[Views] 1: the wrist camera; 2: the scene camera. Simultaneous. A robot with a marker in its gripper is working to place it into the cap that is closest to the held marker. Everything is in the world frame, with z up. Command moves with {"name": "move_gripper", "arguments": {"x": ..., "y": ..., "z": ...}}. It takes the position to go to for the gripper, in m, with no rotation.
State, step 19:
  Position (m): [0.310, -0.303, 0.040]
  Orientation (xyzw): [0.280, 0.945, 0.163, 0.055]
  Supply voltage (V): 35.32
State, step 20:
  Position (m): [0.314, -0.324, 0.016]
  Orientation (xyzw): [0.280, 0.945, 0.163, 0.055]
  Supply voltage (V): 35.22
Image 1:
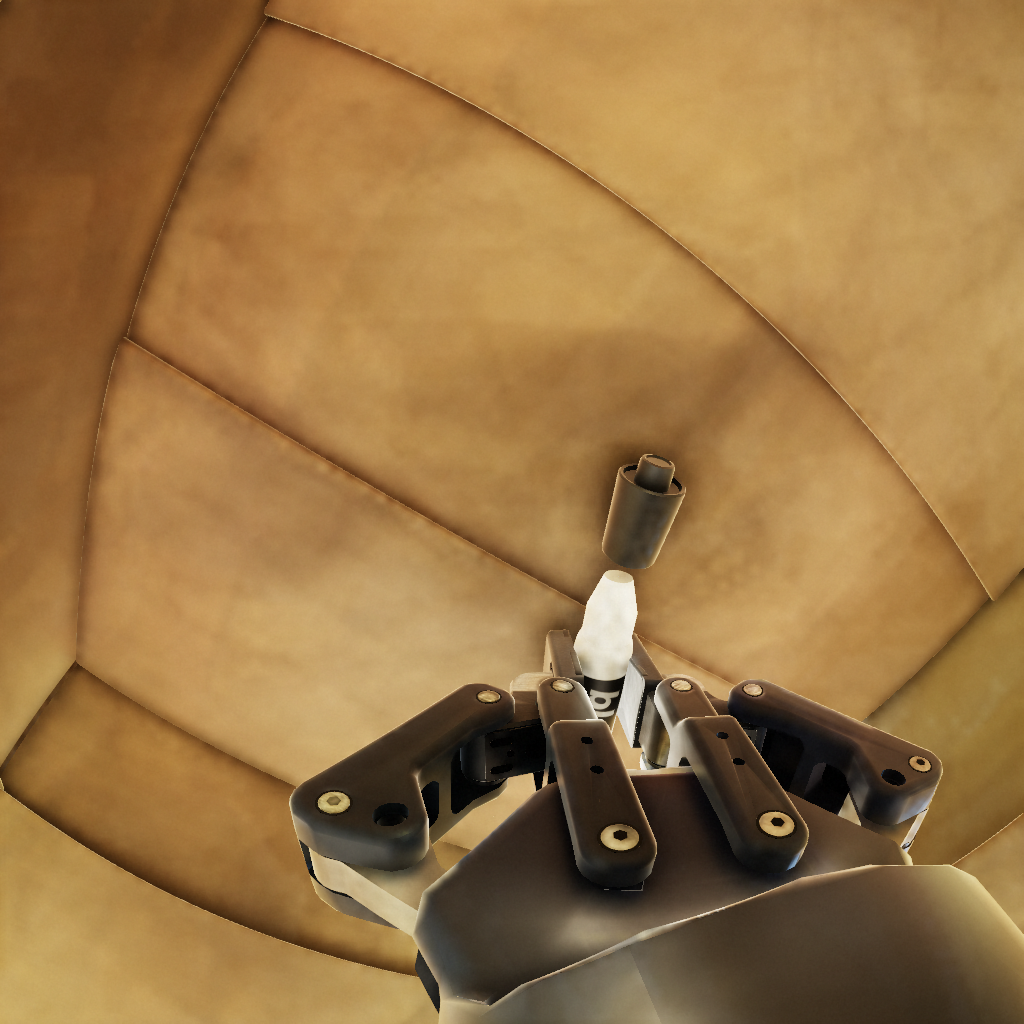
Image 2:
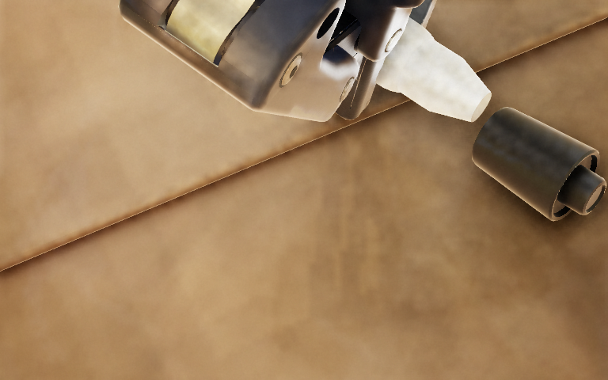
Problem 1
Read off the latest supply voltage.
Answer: 35.22 V
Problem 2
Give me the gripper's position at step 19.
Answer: [0.310, -0.303, 0.040]
